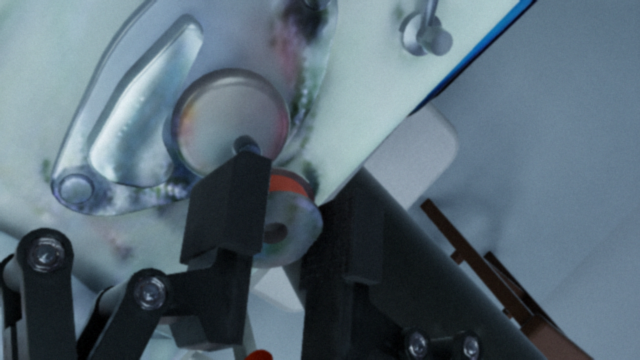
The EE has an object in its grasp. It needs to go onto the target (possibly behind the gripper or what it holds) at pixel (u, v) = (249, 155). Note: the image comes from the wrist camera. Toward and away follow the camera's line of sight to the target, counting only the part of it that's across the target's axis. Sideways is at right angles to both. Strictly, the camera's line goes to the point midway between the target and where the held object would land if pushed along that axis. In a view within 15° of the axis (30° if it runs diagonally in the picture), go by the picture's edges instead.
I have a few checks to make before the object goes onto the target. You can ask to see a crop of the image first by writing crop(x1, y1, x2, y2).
crop(170, 110, 320, 260)
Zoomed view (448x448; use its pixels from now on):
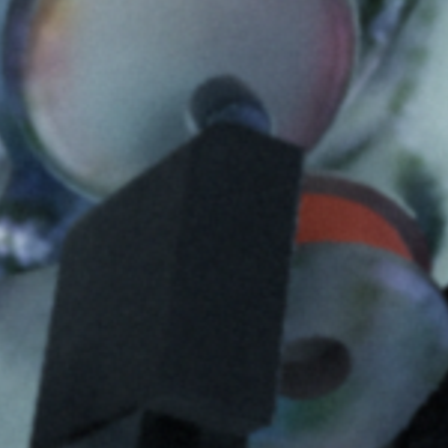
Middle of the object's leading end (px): (285, 283)
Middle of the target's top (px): (237, 134)
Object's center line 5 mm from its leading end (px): (296, 330)
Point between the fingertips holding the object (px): (358, 253)
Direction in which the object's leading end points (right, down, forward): [-0.22, -0.63, 0.75]
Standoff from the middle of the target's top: 5.2 mm
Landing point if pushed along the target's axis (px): (266, 250)
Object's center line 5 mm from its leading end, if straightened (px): (305, 317)
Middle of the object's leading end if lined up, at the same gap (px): (256, 165)
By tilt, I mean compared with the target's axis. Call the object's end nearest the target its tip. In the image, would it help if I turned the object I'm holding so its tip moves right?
No
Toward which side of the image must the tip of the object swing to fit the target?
Left
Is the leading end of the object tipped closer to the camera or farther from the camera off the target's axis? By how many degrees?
7° closer
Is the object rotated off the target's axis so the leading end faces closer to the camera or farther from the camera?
Closer
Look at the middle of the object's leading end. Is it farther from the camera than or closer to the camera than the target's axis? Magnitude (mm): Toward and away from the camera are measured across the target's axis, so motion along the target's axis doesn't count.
9.7 mm farther
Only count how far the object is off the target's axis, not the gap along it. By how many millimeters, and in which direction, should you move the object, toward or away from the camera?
9.7 mm toward the camera
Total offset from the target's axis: 10.0 mm
